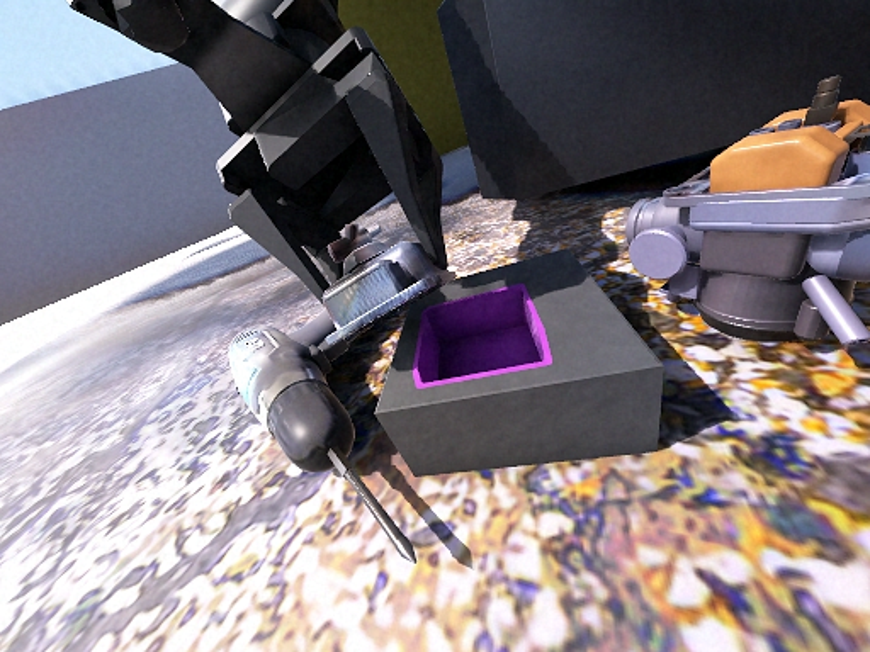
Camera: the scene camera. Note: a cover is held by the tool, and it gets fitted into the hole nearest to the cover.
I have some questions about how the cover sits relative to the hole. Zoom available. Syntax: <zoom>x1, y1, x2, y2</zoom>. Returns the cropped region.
<zoom>170, 10, 660, 500</zoom>
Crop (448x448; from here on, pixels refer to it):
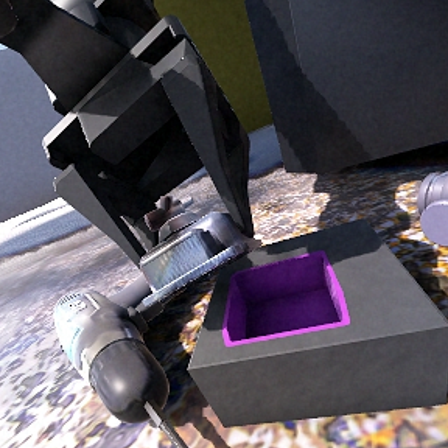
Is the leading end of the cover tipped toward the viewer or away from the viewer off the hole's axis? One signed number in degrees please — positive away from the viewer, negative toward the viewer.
-25
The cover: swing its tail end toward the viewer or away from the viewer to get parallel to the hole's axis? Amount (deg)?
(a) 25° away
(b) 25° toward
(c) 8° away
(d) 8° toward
b
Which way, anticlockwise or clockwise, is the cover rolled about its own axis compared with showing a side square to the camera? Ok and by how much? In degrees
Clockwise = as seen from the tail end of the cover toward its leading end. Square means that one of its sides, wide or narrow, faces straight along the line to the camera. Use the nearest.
clockwise, 23°
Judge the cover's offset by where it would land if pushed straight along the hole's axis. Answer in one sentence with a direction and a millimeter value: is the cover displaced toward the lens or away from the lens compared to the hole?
It is displaced 10 mm away from the lens.
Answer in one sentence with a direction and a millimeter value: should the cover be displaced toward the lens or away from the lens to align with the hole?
It should be displaced 10 mm toward the lens.
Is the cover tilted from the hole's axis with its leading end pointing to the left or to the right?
right
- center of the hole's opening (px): (277, 292)
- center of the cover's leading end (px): (211, 274)
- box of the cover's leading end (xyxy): [138, 244, 266, 315]
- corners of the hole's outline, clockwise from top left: (234, 274), (323, 251), (346, 320), (218, 344)
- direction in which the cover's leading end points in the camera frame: [0.49, 0.87, 0.08]
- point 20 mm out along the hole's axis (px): (268, 261)
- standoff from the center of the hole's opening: 20 mm
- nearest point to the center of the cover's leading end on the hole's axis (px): (268, 261)
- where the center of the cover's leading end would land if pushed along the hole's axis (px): (223, 302)
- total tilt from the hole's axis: 26°
